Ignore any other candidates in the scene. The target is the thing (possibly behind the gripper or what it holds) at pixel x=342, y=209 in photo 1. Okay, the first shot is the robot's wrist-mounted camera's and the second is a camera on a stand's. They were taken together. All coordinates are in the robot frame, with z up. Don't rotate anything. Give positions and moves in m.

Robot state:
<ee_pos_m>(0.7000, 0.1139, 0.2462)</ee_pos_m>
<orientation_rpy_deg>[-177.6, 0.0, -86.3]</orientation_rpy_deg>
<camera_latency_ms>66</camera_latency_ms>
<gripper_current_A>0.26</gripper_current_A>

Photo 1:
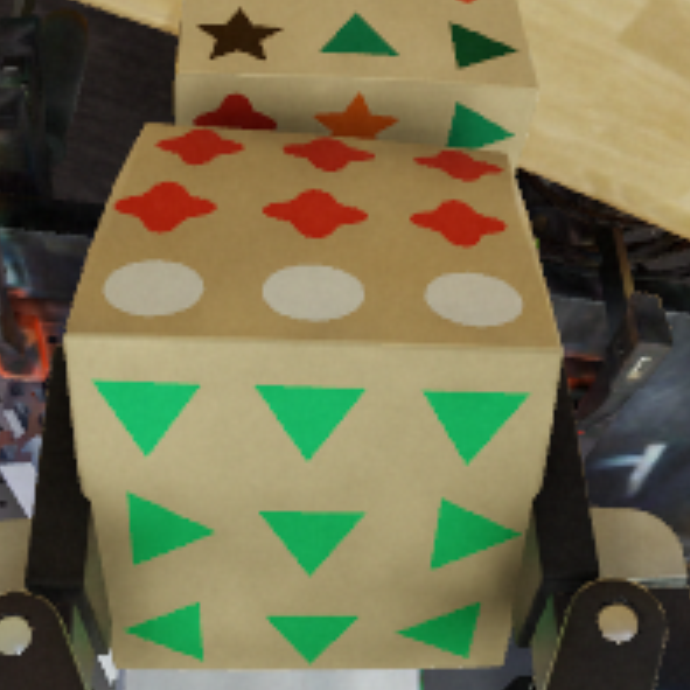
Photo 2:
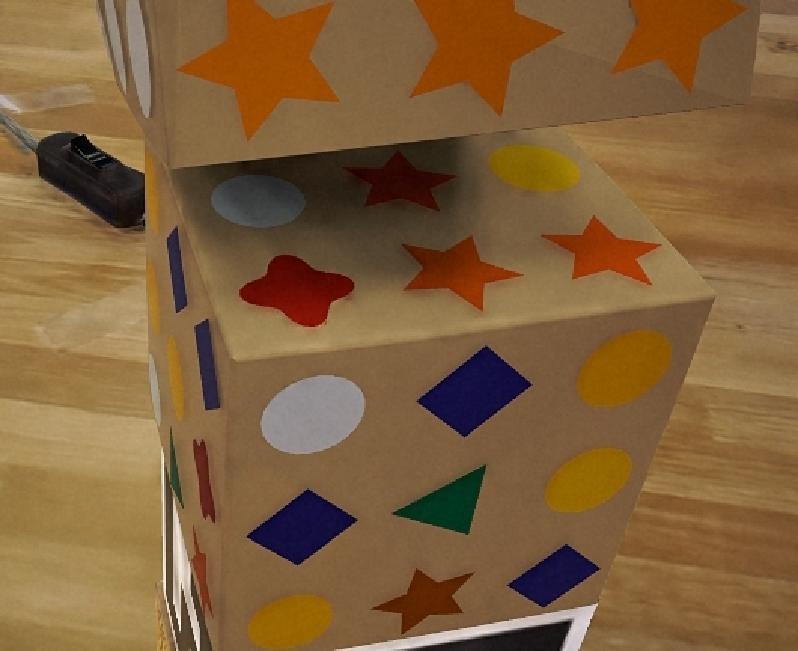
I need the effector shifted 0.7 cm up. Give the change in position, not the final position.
(0.0000, 0.0000, 0.0070)
